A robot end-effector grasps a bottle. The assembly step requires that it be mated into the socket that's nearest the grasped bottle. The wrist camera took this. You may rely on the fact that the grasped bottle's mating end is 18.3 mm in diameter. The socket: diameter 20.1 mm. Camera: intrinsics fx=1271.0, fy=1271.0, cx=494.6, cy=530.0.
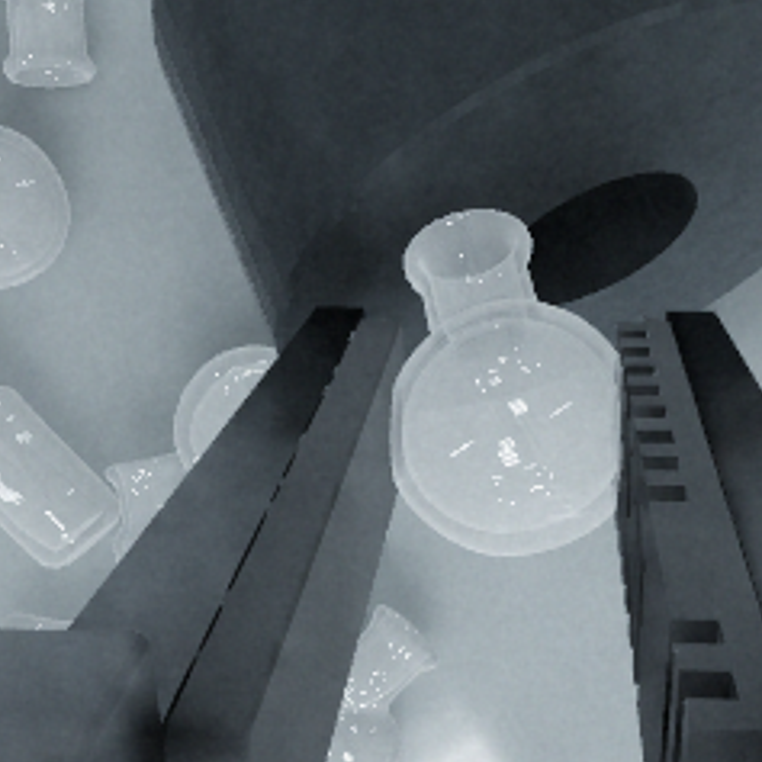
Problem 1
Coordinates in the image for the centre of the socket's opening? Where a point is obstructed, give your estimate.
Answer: (594, 245)
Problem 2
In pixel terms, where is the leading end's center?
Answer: (465, 246)
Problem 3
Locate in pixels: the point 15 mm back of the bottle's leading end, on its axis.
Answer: (510, 418)
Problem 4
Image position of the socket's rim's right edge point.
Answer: (699, 192)
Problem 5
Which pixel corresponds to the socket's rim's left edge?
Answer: (491, 297)
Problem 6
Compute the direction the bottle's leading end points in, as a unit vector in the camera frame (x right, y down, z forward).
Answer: [-0.23, -0.91, 0.35]
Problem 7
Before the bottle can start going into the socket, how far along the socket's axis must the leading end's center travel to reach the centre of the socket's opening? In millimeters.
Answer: 2.7 mm
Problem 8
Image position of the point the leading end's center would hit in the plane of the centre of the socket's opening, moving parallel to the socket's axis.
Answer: (451, 217)
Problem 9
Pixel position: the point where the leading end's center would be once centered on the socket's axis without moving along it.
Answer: (606, 270)
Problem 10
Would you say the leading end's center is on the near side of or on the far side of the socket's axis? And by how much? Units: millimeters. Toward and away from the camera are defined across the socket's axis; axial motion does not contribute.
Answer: 16.4 mm to the near side
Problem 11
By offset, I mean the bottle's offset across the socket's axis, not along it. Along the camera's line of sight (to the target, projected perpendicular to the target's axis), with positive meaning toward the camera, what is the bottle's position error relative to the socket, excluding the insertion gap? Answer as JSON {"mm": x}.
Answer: {"mm": 16.4}
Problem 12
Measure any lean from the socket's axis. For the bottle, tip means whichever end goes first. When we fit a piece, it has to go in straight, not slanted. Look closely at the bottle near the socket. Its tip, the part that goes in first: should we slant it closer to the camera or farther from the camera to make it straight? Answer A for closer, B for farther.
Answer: A
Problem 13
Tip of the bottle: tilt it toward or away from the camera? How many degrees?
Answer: Toward, 7°
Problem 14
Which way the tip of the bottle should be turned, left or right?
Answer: It should be turned to the left.
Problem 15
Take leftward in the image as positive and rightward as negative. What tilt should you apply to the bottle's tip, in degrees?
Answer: 8°
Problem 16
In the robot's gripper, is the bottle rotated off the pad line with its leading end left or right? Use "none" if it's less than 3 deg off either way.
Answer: left
